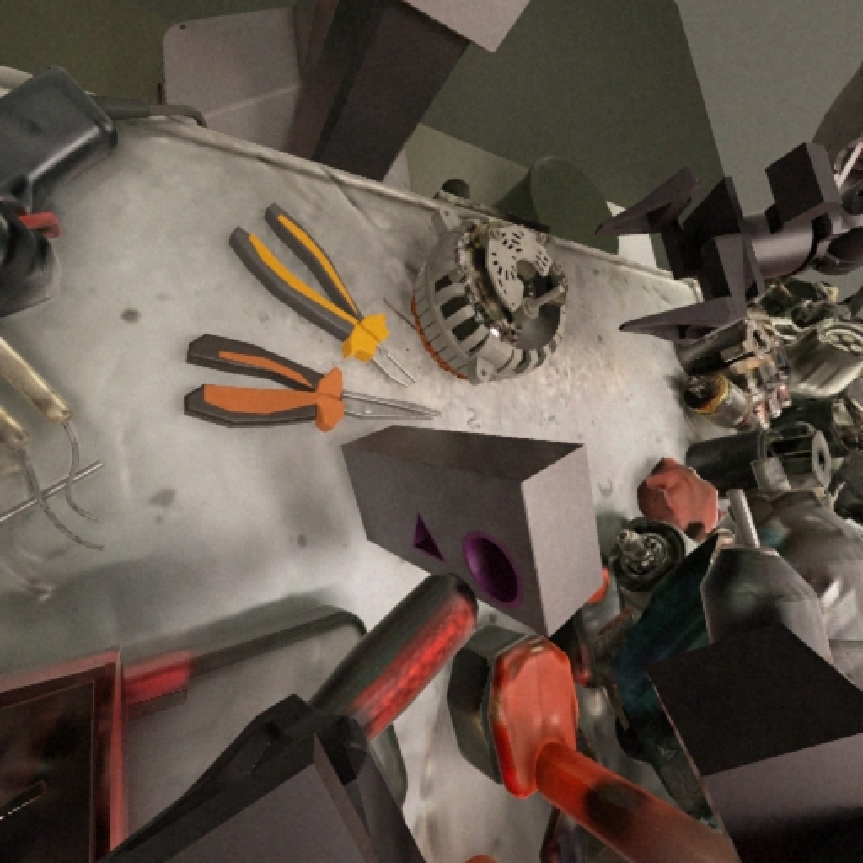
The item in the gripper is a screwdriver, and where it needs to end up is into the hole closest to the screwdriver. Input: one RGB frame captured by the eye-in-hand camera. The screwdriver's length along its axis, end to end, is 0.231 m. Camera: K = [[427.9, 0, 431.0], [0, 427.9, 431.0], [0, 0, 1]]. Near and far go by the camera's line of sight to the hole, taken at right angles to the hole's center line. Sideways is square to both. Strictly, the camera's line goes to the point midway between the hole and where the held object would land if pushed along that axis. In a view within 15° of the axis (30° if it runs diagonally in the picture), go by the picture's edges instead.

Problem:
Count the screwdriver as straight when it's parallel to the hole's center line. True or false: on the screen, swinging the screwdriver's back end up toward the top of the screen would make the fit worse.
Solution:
False
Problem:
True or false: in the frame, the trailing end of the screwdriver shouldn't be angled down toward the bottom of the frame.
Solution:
True
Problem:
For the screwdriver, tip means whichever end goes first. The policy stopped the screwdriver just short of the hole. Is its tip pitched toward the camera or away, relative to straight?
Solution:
Its tip is pitched away from the camera.
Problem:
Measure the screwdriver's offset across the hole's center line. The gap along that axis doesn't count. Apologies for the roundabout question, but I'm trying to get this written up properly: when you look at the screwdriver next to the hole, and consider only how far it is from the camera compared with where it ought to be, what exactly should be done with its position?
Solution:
Move it farther from the camera
